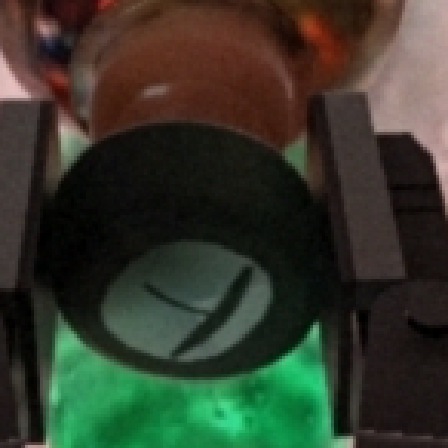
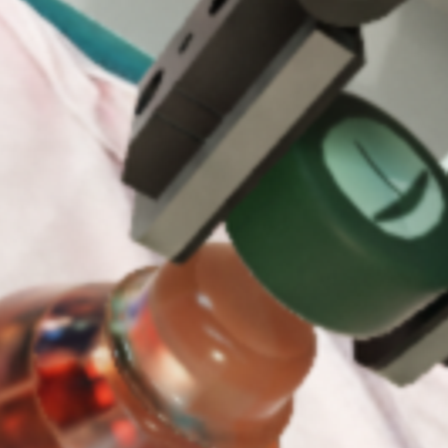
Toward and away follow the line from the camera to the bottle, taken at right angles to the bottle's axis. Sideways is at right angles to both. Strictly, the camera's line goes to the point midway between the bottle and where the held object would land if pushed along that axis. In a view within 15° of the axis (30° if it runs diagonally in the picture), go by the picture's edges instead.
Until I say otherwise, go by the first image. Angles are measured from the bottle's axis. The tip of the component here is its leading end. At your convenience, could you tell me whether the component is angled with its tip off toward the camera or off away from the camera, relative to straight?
Toward
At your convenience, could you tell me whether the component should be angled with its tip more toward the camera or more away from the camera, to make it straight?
Away
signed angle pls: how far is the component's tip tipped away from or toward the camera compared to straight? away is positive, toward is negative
-7°
